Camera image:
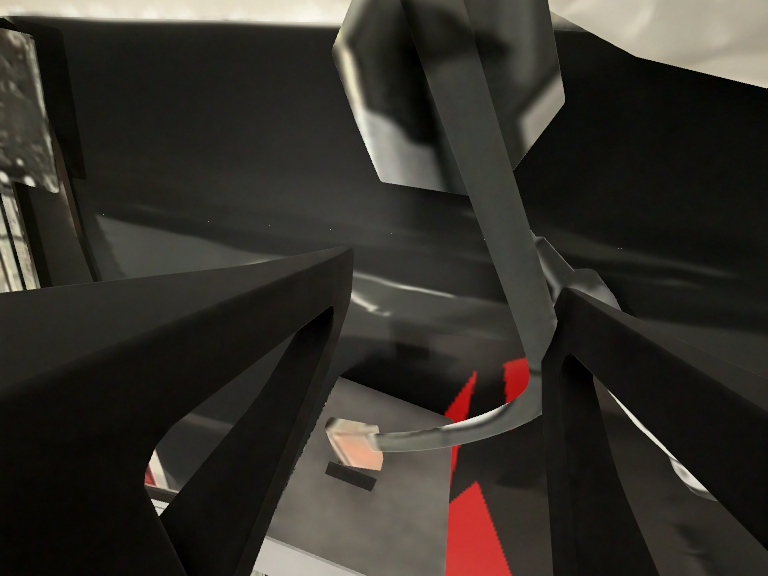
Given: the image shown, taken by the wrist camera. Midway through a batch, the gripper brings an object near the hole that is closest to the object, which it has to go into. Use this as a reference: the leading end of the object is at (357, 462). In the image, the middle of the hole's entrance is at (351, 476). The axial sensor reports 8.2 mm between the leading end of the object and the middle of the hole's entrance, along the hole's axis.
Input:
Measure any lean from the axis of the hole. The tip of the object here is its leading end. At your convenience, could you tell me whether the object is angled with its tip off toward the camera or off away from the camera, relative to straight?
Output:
Away
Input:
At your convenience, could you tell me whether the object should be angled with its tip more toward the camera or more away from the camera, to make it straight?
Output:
Toward
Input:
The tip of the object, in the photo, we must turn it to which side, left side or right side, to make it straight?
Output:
left
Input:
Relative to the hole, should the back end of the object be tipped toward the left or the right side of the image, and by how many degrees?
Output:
Toward the right side, 11 degrees
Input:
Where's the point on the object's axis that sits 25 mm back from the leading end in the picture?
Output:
(358, 415)
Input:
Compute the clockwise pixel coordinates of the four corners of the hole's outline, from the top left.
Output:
(329, 460), (377, 479), (373, 492), (324, 473)
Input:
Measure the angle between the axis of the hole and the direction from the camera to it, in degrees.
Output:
36
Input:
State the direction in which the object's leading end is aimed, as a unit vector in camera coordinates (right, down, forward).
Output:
[-0.06, 0.82, 0.57]
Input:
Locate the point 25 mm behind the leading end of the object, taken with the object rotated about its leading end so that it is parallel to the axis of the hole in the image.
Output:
(378, 410)
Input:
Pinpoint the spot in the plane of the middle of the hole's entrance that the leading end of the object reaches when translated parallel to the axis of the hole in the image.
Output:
(351, 477)
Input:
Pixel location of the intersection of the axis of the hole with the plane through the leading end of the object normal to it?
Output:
(357, 461)
